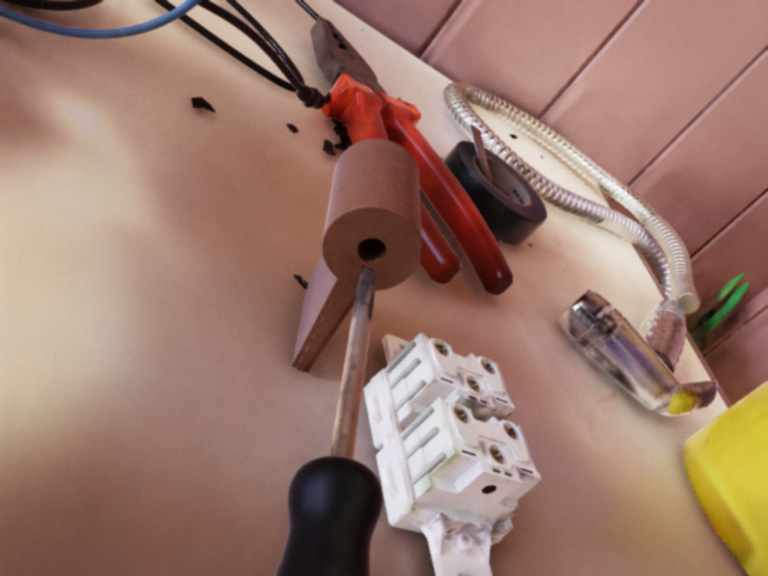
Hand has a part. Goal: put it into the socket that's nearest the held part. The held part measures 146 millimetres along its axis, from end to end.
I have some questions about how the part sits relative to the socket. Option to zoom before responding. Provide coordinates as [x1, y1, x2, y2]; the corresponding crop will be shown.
[280, 190, 450, 360]
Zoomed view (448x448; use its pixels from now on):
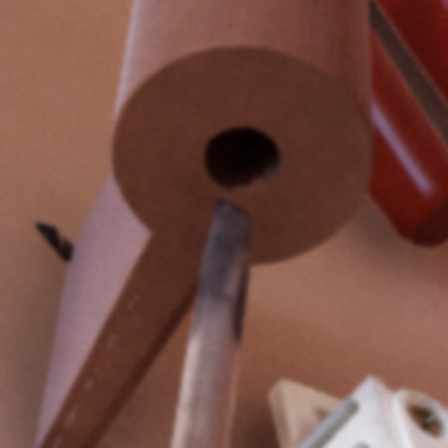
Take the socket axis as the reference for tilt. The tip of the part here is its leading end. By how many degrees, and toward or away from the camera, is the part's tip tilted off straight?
7 degrees, toward the camera.
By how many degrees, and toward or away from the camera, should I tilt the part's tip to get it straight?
7 degrees, away from the camera.
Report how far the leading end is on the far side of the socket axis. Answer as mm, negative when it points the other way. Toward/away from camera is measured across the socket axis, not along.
0.5
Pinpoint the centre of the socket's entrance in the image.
(242, 160)
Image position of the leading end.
(235, 208)
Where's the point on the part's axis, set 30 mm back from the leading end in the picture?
(202, 428)
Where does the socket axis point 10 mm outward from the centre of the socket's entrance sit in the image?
(238, 214)
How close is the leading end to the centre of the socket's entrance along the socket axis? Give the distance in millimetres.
8.2 mm
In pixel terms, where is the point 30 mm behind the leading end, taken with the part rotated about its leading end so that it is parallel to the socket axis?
(222, 400)
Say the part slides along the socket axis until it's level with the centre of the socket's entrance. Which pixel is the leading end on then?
(238, 163)
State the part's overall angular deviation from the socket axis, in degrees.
7 deg
